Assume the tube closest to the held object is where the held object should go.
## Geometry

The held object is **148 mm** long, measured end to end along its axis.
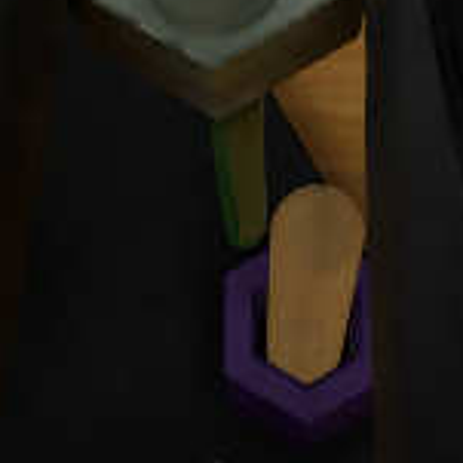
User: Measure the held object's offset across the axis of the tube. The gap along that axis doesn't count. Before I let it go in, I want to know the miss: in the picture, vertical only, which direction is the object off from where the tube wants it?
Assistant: Down
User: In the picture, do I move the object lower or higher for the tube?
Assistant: Move it higher in the picture.
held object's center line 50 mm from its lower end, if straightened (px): (246, 102)
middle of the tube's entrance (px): (317, 231)
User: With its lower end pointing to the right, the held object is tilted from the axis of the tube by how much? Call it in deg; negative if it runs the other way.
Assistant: 1
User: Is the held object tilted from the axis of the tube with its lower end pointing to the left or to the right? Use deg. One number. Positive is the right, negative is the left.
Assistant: 1
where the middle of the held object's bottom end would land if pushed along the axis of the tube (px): (245, 279)
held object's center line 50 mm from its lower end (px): (239, 158)
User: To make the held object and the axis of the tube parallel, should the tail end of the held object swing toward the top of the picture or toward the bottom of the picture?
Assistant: up
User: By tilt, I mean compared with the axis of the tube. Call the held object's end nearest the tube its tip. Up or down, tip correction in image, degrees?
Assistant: Down 6°
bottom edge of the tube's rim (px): (317, 272)
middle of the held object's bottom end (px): (245, 231)
